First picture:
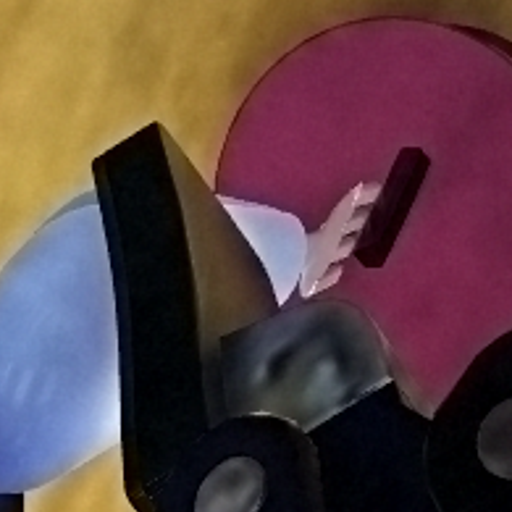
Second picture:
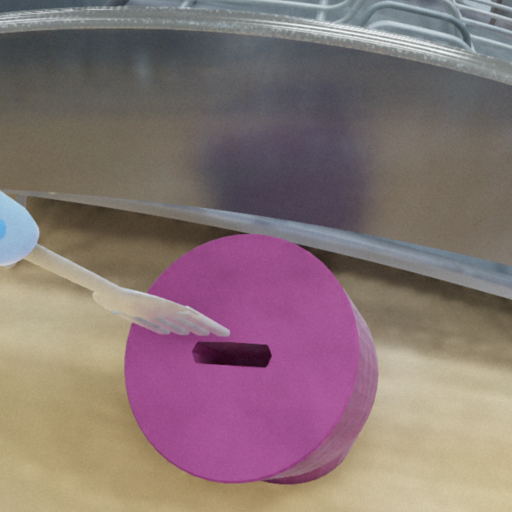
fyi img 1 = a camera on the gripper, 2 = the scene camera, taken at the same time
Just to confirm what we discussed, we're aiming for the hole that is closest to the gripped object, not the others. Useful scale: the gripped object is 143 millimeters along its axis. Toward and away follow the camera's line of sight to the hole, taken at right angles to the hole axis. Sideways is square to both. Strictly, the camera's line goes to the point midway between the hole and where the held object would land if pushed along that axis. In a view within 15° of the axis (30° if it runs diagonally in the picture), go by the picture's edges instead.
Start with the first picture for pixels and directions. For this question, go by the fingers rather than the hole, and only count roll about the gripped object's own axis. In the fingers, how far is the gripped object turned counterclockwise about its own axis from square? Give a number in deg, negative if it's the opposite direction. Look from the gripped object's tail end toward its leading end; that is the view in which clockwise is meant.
33
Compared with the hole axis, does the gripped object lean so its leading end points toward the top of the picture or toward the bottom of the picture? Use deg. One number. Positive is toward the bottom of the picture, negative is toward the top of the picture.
-1
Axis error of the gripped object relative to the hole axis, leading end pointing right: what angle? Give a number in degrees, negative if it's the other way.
0
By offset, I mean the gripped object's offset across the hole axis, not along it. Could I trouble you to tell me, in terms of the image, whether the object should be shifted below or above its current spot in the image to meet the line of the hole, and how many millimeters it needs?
Above, 2.9 mm
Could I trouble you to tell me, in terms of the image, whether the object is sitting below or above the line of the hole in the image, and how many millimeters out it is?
Below, 2.9 mm
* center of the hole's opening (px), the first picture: [392, 207]
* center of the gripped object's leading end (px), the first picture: [355, 231]
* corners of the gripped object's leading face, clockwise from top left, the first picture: [373, 180], [382, 185], [336, 283], [328, 279]
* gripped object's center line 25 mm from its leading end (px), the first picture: [322, 244]
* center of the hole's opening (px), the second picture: [230, 353]
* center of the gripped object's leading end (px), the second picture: [194, 332]
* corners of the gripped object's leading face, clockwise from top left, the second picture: [160, 327], [231, 330], [230, 337], [159, 334]
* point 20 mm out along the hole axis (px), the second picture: [197, 338]
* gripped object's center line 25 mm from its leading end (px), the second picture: [133, 303]
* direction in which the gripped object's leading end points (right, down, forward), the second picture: [0.35, 0.14, 0.93]
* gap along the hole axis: 28.0 mm
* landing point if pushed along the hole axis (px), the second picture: [241, 354]
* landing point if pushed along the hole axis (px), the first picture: [384, 223]
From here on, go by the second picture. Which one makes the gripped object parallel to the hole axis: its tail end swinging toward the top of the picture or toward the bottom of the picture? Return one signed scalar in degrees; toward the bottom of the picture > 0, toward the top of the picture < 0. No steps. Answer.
1
